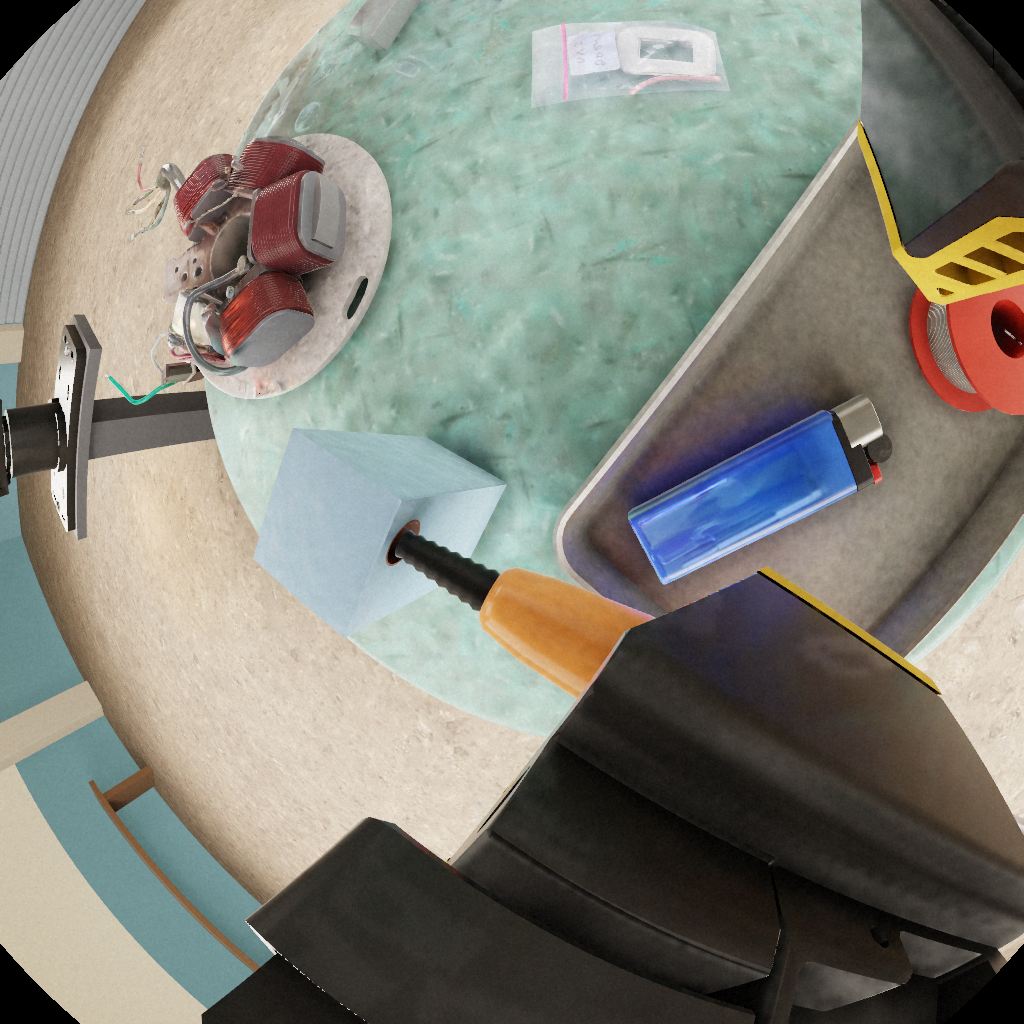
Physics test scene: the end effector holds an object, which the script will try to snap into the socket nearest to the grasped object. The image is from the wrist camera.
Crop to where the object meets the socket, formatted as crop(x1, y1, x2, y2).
crop(330, 460, 550, 680)
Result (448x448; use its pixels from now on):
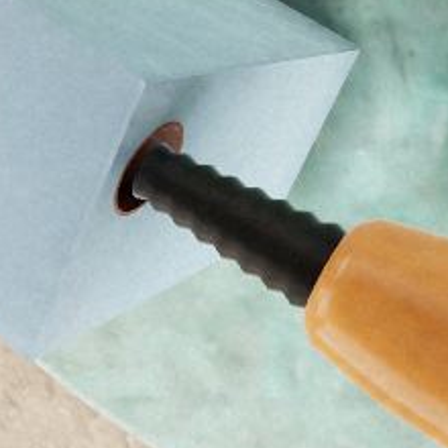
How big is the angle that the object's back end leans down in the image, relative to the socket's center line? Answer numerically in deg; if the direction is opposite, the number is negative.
-3
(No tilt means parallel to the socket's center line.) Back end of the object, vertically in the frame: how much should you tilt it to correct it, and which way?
3°, down
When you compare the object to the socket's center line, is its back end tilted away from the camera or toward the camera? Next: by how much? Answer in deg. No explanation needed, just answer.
0°
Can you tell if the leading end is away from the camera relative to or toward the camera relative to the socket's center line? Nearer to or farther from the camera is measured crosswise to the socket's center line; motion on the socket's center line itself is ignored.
toward
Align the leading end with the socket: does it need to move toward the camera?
no
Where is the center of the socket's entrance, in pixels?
[149, 169]
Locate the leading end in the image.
[147, 168]
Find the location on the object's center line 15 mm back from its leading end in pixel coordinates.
[262, 234]
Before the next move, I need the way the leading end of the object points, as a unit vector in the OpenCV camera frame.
[-0.87, -0.45, 0.20]
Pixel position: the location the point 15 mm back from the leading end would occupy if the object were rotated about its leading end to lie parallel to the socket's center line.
[257, 241]
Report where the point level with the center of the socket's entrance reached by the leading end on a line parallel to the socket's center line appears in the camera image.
[139, 162]
